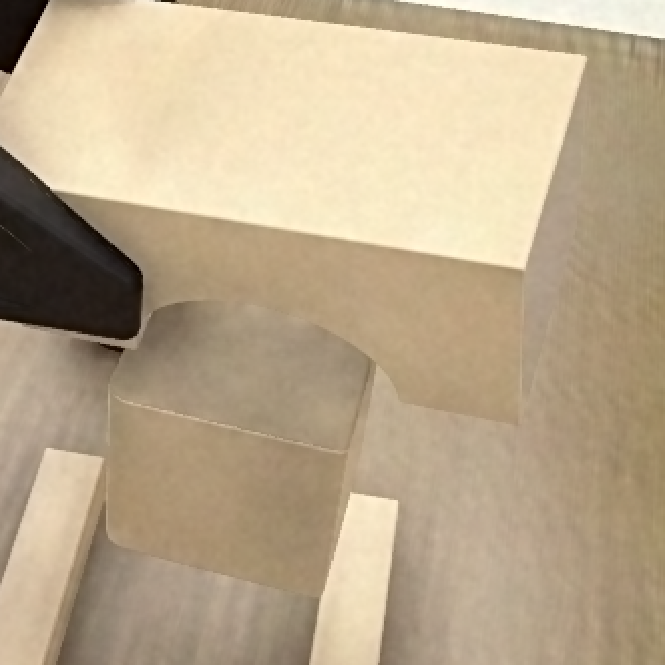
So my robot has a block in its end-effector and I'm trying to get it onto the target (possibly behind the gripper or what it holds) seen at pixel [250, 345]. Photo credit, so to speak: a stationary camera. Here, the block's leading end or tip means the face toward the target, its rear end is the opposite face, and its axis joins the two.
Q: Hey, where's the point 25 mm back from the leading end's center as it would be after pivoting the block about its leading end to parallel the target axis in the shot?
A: (314, 110)

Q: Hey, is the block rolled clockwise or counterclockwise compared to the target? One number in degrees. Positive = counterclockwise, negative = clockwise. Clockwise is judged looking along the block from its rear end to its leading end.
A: -4

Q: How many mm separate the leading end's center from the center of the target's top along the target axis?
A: 10.6 mm

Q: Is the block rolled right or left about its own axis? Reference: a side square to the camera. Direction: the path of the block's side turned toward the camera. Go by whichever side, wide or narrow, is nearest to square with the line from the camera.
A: Left

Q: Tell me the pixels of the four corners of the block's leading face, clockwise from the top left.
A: (102, 151), (576, 227), (520, 427), (21, 327)

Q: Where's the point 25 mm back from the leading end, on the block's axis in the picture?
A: (272, 140)

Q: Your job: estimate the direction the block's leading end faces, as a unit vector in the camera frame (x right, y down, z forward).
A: [0.17, 0.53, 0.83]

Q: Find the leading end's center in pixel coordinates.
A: (294, 278)

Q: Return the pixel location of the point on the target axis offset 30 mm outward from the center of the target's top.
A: (268, 155)

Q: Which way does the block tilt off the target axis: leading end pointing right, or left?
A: Right

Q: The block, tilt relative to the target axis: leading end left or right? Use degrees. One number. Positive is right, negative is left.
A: 10

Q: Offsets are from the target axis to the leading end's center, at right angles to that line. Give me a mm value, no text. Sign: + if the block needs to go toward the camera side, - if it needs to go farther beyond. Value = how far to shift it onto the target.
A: 1.5

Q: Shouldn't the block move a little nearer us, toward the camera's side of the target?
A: Yes

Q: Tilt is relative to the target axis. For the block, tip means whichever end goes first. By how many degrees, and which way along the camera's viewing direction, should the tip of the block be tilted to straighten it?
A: 12° toward the camera

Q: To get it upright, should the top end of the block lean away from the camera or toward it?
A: away

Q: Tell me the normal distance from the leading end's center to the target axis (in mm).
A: 4.8 mm
